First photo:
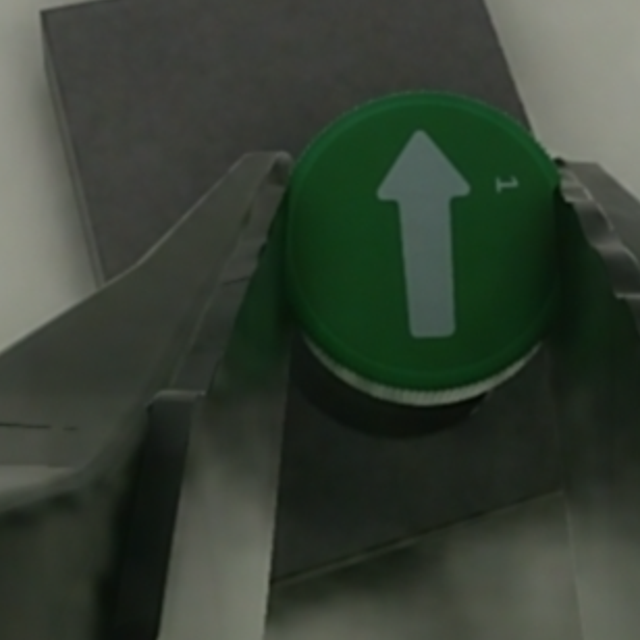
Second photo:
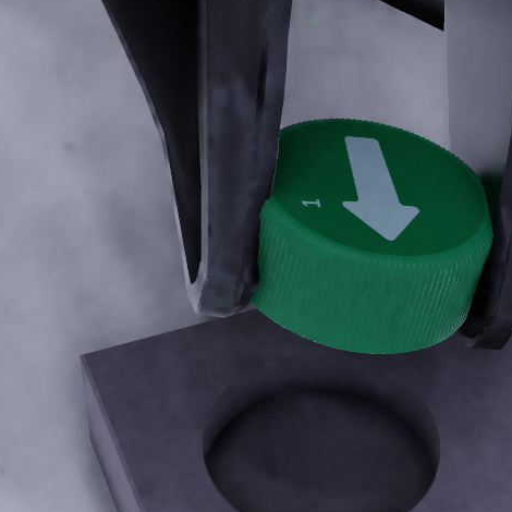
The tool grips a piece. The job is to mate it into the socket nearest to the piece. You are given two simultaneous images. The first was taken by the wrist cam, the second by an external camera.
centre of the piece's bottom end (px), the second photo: (350, 271)
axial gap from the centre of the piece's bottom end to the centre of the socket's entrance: 29.3 mm
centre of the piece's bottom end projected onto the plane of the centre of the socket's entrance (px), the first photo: (373, 326)
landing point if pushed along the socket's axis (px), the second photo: (340, 427)
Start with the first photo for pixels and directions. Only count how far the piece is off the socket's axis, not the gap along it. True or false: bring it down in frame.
False
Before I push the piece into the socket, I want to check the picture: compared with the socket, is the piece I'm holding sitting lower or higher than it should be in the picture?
lower
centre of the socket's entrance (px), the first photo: (395, 307)
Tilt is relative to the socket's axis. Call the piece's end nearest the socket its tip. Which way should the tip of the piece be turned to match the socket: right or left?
Left
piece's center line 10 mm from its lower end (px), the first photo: (425, 239)
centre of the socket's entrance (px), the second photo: (321, 441)
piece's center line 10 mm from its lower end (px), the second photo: (369, 203)
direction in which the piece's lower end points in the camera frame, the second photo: [-0.17, 0.73, 0.66]
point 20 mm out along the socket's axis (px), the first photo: (429, 261)
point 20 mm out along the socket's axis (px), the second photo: (326, 340)
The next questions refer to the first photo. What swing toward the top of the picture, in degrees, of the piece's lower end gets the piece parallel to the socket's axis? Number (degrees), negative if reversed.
-7
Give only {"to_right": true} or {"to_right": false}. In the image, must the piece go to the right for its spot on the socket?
{"to_right": true}
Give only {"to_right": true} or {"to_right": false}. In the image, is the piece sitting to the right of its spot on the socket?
{"to_right": false}
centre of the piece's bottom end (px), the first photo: (423, 257)
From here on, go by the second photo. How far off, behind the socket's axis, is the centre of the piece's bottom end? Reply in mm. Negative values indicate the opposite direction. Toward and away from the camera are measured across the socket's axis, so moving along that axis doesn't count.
2.7
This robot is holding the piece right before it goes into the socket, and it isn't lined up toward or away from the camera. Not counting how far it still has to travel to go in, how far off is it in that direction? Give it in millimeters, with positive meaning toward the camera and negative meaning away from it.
-2.7 mm
